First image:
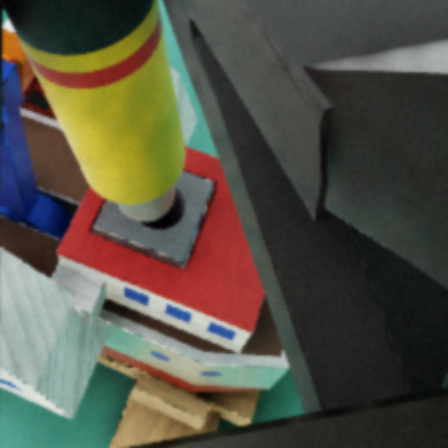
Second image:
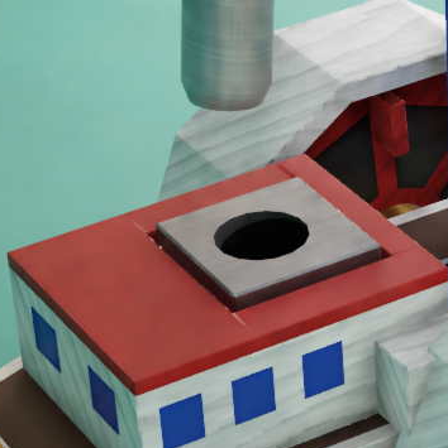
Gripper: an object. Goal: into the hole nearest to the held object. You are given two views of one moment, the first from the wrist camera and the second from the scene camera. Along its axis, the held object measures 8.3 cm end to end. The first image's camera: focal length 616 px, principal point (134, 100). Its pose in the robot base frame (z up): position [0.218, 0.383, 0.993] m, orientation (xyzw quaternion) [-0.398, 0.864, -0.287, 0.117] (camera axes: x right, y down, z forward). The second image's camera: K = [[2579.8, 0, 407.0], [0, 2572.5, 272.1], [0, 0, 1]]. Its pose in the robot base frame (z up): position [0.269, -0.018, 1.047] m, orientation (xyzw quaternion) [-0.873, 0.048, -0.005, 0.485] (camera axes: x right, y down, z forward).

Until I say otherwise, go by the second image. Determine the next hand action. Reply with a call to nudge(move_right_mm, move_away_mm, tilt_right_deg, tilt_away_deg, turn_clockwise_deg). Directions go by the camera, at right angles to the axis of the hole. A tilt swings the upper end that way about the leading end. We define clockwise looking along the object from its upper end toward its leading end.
nudge(3.8, -8.5, -6, -9, 0)
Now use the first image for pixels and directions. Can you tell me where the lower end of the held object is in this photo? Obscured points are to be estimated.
(147, 199)
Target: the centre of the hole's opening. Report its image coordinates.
(158, 204)
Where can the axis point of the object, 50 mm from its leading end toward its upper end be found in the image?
(107, 76)
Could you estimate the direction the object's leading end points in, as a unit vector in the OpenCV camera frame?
[0.16, 0.56, 0.82]
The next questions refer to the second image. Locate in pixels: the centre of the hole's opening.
(261, 235)
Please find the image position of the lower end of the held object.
(226, 99)
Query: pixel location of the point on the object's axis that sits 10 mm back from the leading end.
(227, 36)
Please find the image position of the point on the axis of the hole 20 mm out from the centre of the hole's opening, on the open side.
(252, 122)
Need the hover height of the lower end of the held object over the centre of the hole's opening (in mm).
20 mm
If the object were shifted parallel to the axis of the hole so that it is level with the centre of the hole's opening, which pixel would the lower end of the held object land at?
(235, 209)
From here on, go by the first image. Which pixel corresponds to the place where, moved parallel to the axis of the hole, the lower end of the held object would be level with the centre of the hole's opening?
(144, 233)
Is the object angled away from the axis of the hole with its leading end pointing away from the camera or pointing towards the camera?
Away
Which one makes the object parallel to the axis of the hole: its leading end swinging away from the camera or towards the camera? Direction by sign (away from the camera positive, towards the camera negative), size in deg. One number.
-3
